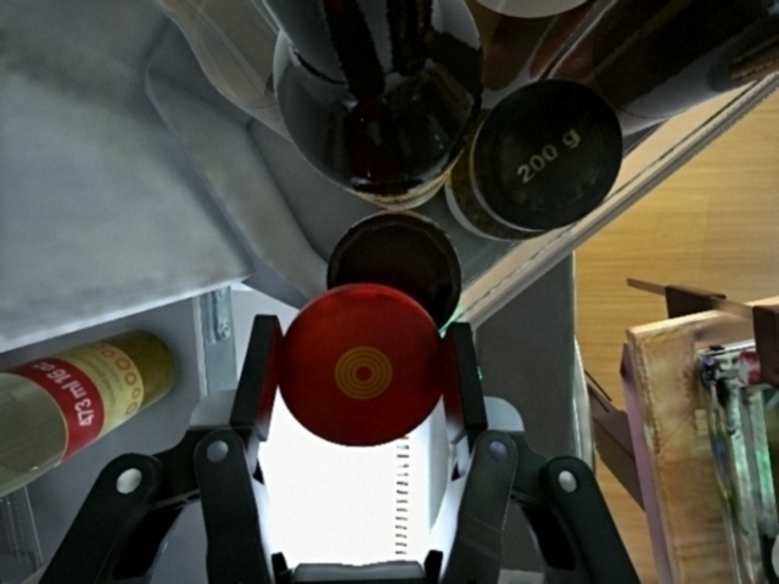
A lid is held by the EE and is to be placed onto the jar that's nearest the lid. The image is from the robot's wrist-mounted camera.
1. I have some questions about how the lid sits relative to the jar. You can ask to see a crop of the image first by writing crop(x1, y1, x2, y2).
crop(130, 130, 580, 580)
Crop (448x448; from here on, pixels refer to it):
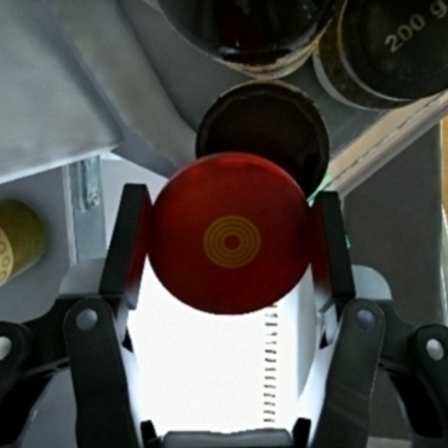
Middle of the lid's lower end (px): (231,230)
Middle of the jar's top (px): (260,154)
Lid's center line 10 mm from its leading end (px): (232,241)
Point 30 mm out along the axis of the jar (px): (253,166)
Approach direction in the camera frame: [0.09, -0.17, 0.98]
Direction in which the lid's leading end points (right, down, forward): [-0.08, -0.21, 0.97]
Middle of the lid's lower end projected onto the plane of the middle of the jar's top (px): (240,212)
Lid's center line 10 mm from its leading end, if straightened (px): (227,239)
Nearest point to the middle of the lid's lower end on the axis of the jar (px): (254,163)
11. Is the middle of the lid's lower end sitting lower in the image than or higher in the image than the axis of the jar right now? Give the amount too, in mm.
27 mm lower
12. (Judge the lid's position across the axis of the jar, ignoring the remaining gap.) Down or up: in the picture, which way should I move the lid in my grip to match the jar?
up
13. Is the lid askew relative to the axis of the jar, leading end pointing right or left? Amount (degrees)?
10° left
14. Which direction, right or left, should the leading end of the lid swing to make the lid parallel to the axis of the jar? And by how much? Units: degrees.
10° right
